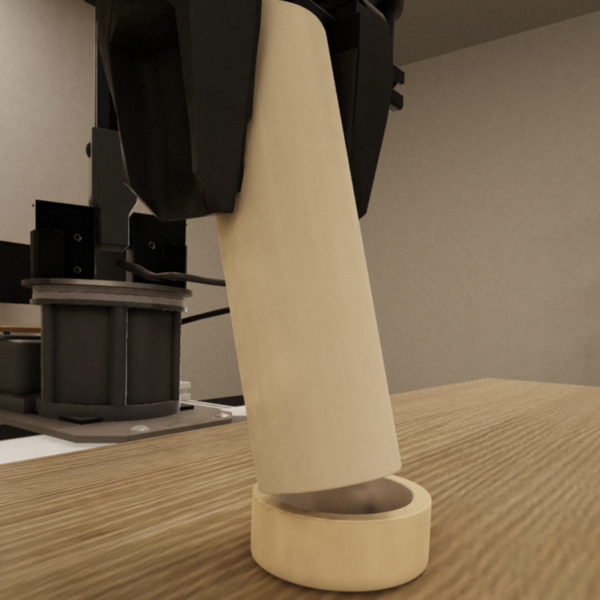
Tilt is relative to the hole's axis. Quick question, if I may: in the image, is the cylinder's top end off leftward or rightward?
It is off 11.8° leftward.
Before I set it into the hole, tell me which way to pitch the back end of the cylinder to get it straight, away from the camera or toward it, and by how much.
Toward the camera by 7.9°
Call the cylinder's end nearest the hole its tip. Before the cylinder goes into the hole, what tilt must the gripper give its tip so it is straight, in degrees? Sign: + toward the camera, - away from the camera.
-7.9°
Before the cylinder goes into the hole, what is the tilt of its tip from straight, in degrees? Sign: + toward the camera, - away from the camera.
+7.9°
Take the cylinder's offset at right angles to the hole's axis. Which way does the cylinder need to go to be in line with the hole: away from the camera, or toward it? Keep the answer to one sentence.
It needs to go away from the camera.
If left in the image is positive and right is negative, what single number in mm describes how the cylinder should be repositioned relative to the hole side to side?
-2.5 mm
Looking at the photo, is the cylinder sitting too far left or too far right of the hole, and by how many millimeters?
Too far left, 2.5 mm
